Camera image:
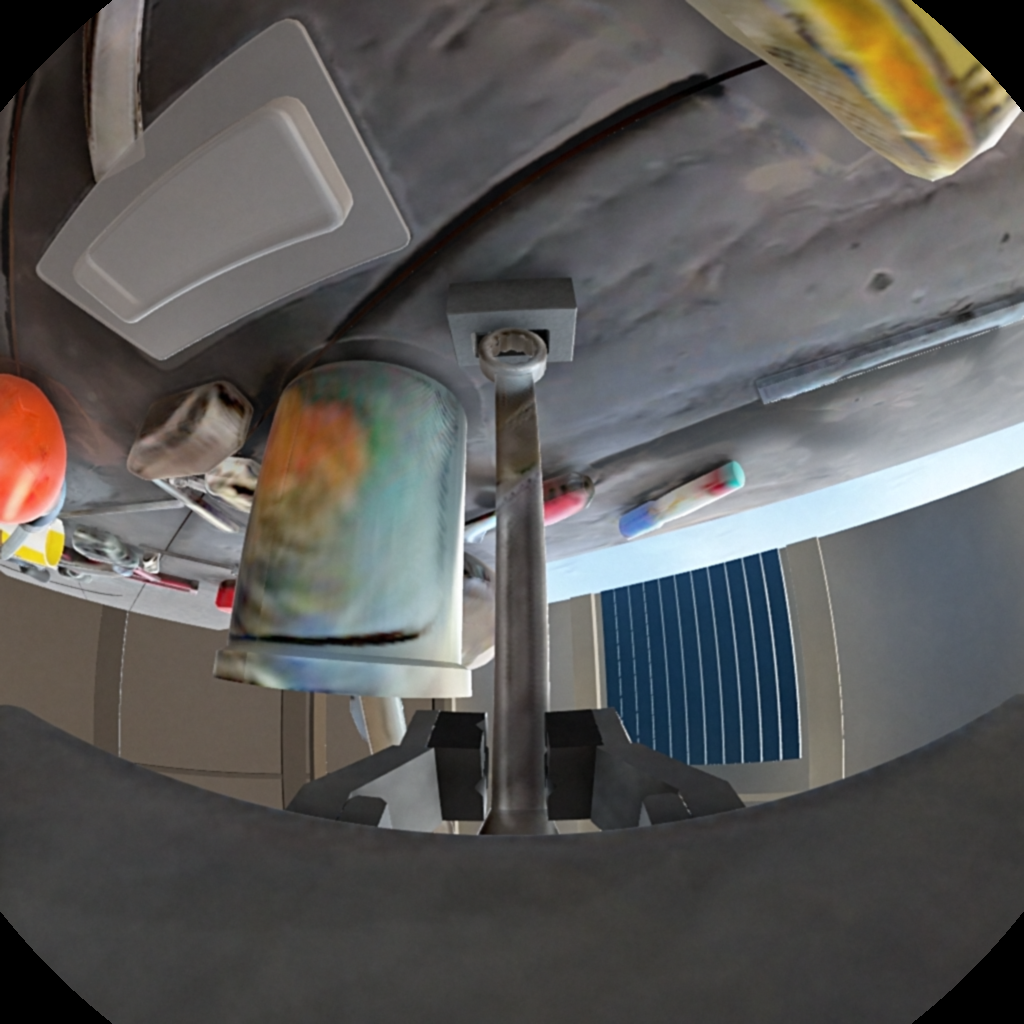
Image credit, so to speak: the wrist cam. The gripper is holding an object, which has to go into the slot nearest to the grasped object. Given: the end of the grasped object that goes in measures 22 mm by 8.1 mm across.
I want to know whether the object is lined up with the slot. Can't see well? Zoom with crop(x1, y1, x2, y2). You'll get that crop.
crop(350, 280, 670, 600)
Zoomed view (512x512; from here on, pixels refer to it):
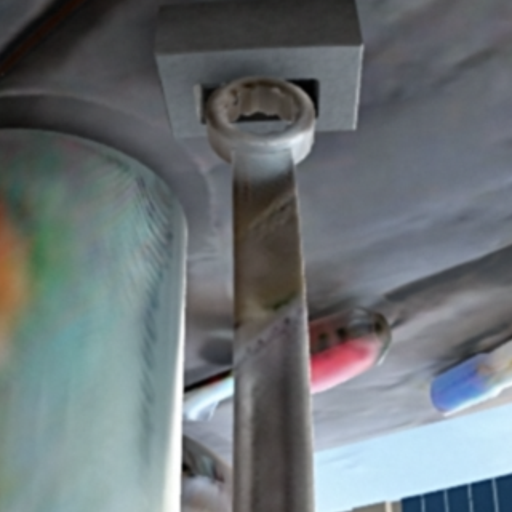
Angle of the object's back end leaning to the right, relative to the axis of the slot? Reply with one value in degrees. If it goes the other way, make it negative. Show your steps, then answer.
Leading end at (258, 88)
50 mm back along its center line: (259, 276)
If it were straight, that would be at (264, 291)
The difference has a component of 3.8 px to the left
At about 5.73 px/mm, that's 3.8 / 5.73 = 0.7 mm
Its back end leans asin(0.7 / 50) = 1° that way, so its leading end points to the right
Final answer: -1
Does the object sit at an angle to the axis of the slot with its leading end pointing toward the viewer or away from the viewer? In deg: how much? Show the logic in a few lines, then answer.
Leading end at (258, 88)
50 mm back along its center line: (259, 276)
If it were straight, that would be at (264, 291)
The difference has a component of 14.1 px toward the viewer
At about 2.77 px/mm, that's 14.1 / 2.77 = 5.1 mm
Its back end leans asin(5.1 / 50) = 6° that way, so its leading end points away from the viewer
Final answer: away, 6 degrees
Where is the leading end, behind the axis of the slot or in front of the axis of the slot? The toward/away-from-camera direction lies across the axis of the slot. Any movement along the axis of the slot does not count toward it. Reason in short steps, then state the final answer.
Leading end at (258, 88), slot at (257, 101)
Gap along the axis ≈ 1.7 mm
Pushed straight in, it lands at (257, 83)
Its miss has a component of 18.3 px toward the viewer
Scale that way ≈ 3.11 px/mm
Offset = 18.3 / 3.11 = 5.9 mm
Final answer: in front
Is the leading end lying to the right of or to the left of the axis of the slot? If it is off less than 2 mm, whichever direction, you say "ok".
ok
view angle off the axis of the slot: 46 degrees
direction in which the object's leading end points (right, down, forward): [-0.01, -0.88, 0.47]
